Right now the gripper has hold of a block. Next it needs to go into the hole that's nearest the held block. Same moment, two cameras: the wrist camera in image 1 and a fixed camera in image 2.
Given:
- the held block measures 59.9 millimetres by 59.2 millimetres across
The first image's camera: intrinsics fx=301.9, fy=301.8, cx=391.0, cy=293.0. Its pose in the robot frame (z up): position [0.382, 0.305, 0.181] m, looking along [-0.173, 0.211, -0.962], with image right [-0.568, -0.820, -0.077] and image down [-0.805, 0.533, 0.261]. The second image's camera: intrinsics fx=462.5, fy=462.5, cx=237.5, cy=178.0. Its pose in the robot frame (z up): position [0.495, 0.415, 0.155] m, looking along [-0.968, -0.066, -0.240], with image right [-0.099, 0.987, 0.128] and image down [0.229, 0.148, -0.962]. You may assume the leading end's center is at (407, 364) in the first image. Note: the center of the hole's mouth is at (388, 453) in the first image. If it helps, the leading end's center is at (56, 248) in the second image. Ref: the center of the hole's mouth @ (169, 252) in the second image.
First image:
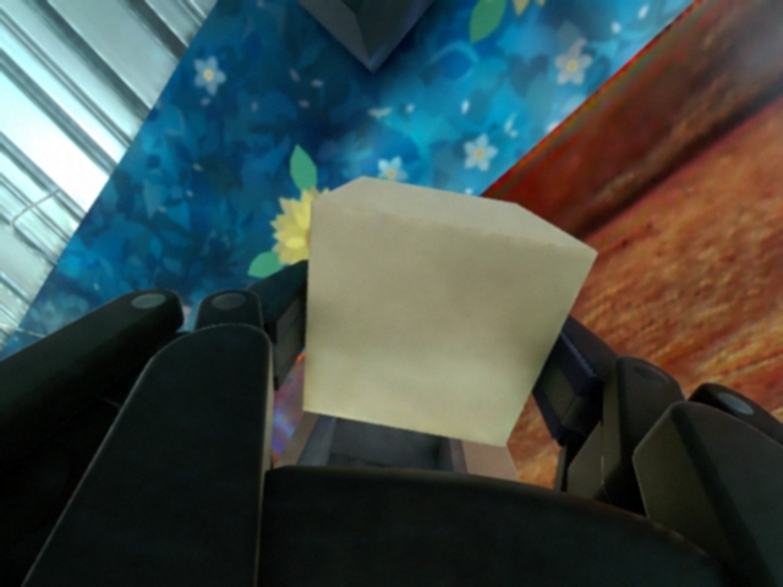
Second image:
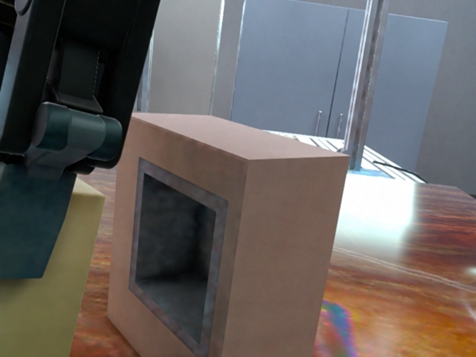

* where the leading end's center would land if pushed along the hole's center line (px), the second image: (173, 231)
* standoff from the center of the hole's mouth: 52.1 mm
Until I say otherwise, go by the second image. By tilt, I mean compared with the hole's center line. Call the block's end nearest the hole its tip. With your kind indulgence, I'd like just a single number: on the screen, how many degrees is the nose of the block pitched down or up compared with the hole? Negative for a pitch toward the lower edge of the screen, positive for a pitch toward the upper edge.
-9°
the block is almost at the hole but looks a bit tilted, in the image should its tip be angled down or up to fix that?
its tip should be angled up.
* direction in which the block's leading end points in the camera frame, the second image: [0.73, 0.12, 0.68]
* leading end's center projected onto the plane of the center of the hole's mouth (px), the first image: (382, 472)
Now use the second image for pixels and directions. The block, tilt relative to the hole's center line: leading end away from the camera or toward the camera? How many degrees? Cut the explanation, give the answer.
away, 5°
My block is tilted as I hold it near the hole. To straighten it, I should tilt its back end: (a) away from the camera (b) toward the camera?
a
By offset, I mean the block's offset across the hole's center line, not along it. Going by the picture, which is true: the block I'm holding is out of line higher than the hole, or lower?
higher
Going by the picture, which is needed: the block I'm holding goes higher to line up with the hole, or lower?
lower
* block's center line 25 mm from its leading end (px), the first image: (420, 307)
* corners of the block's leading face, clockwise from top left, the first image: (346, 312), (473, 334), (504, 448), (302, 411)
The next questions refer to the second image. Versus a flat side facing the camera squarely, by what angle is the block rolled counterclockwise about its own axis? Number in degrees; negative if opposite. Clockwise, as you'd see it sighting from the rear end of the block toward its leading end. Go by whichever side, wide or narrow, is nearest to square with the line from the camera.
-20
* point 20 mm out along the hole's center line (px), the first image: (396, 416)
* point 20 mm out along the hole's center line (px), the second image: (129, 259)
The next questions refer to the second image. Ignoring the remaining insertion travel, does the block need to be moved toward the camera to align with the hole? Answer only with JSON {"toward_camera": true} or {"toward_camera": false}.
{"toward_camera": false}
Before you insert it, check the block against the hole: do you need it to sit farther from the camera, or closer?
Farther
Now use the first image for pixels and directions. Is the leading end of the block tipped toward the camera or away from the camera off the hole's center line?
away
